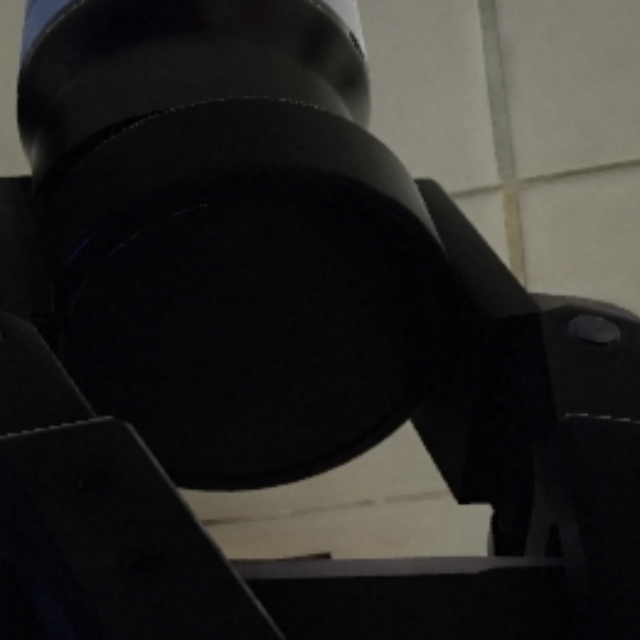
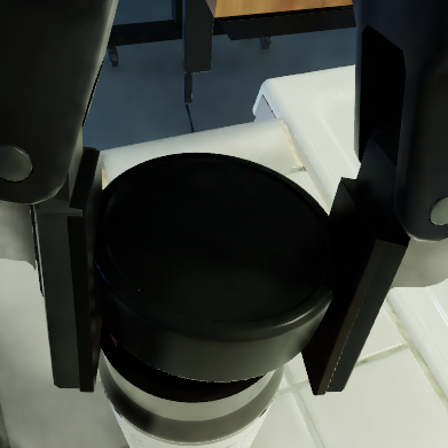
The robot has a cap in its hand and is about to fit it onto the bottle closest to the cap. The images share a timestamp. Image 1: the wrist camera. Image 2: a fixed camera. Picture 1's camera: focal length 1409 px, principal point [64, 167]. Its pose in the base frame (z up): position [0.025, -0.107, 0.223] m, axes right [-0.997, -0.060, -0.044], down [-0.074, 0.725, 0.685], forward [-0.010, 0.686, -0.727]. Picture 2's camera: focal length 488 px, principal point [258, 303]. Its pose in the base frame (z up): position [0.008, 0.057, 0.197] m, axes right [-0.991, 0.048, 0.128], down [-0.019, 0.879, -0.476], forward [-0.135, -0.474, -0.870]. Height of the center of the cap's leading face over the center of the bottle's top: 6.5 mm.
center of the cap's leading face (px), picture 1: [228, 264]
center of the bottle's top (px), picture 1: [196, 236]
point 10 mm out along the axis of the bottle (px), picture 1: [198, 301]
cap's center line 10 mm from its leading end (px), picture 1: [241, 324]
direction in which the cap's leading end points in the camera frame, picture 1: [-0.05, -0.57, 0.82]
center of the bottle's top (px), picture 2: [195, 307]
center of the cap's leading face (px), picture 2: [211, 280]
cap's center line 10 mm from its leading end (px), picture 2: [218, 245]
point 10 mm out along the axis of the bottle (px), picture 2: [196, 282]
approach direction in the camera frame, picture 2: [-0.13, 0.48, 0.87]
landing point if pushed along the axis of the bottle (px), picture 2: [210, 297]
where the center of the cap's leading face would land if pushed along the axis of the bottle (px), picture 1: [225, 222]

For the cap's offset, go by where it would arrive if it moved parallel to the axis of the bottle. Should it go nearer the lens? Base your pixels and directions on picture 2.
Yes

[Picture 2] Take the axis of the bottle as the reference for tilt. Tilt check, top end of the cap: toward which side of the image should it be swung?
Left

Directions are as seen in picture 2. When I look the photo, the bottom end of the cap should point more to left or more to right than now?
right

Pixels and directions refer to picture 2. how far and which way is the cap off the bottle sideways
3 mm right

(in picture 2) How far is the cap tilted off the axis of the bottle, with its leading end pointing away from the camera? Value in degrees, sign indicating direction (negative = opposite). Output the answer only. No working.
-9
